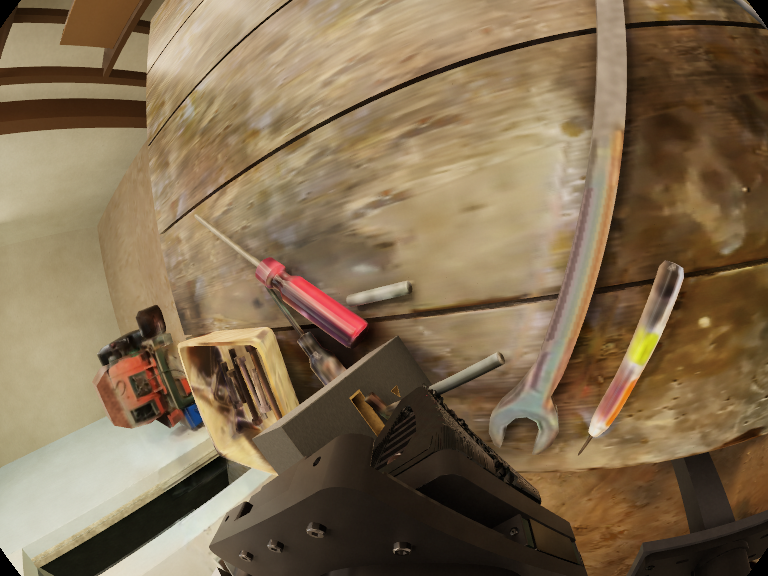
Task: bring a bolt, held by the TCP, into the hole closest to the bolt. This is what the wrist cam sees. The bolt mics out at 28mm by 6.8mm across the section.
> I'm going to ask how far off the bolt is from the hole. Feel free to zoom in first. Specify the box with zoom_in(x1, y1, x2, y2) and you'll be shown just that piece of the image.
zoom_in(280, 270, 560, 550)
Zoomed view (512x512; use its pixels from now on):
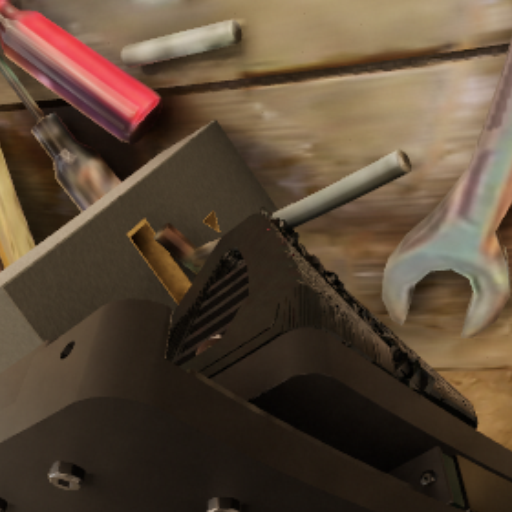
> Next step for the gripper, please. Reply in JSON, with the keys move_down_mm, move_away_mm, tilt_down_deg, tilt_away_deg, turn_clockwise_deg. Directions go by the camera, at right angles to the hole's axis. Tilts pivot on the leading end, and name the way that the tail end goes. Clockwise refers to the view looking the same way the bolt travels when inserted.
{"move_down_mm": -0.2, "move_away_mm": -7.3, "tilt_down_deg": 0, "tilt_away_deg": 7, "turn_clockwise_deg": 15}
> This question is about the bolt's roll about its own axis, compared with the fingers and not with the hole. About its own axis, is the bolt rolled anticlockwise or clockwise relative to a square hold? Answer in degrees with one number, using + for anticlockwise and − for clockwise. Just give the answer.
-4
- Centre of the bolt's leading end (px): (188, 262)
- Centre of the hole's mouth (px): (167, 269)
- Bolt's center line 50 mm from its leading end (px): (307, 209)
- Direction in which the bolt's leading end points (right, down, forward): [-0.59, 0.52, 0.61]
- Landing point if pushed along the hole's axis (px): (182, 264)
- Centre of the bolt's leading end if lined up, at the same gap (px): (172, 267)
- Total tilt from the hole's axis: 7 degrees
